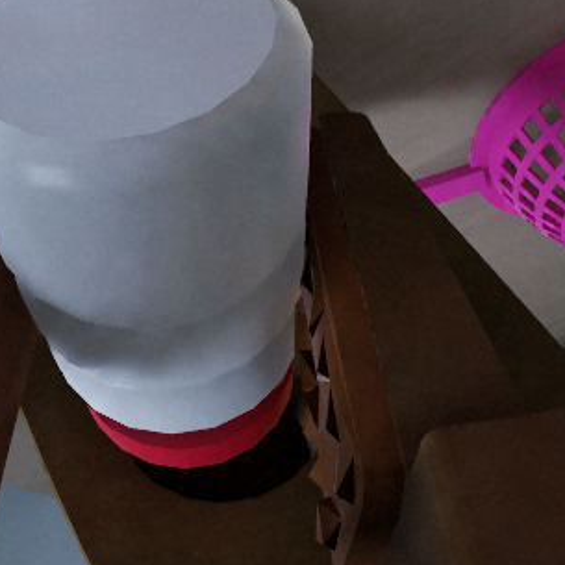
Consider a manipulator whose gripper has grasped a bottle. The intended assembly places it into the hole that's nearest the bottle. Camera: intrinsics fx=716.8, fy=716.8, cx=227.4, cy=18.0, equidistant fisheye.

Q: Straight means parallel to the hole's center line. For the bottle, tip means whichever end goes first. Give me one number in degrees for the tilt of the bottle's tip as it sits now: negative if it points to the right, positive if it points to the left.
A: -2.7°
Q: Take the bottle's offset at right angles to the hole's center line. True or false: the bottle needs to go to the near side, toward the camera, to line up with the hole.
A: False
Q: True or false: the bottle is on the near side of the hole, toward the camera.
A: True
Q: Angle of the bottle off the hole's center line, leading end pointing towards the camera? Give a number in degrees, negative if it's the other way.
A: +2.7
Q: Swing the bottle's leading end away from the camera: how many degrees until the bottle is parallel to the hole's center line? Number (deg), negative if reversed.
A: +2.7
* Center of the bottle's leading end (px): (188, 375)
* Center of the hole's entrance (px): (220, 400)
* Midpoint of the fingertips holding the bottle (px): (167, 183)
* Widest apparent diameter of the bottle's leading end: 207 px
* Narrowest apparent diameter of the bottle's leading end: 179 px
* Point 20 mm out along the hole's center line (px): (218, 325)
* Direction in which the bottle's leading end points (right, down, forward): [0.05, 0.80, 0.59]
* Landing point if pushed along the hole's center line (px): (193, 410)
